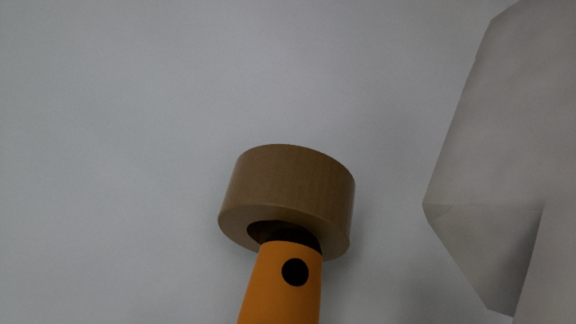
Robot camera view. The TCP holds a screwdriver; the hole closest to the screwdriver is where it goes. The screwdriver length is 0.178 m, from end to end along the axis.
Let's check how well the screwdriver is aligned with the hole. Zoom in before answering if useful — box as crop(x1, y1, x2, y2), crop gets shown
crop(220, 164, 380, 324)
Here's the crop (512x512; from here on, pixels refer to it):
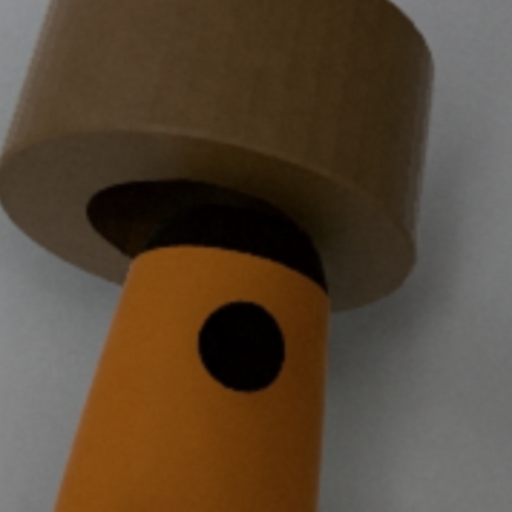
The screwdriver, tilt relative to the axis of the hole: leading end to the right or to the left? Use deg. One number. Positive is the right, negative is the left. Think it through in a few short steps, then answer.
Leading end at (239, 235)
20 mm back along its center line: (205, 413)
If it were straight, that would be at (205, 413)
The difference has a component of 0.0 px to the left
At about 9.64 px/mm, that's 0.0 / 9.64 = 0.0 mm
Its tail end leans asin(0.0 / 20) = 0° that way
Final answer: 0
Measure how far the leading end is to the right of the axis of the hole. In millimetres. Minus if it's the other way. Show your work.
Leading end at (239, 235), hole at (199, 234)
Gap along the axis ≈ 1.5 mm
Pushed straight in, it lands at (242, 223)
Its miss has a component of 39.0 px to the right
Scale that way ≈ 8.62 px/mm
Offset = 39.0 / 8.62 = 4.5 mm
Final answer: +4.5
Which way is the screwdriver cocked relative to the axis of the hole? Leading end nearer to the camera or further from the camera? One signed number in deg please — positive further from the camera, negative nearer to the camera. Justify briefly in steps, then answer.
Leading end at (239, 235)
20 mm back along its center line: (205, 413)
If it were straight, that would be at (205, 413)
The difference has a component of 0.4 px further from the camera
At about 2.55 px/mm, that's 0.4 / 2.55 = 0.2 mm
Its tail end leans asin(0.2 / 20) = 1° that way, so its leading end points nearer to the camera
Final answer: -1
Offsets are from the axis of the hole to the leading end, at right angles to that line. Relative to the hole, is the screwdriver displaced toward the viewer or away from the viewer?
Toward the viewer
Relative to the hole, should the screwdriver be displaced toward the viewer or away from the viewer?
Away from the viewer
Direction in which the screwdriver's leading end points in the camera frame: [0.19, -0.81, 0.55]
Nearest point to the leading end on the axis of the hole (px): (197, 246)
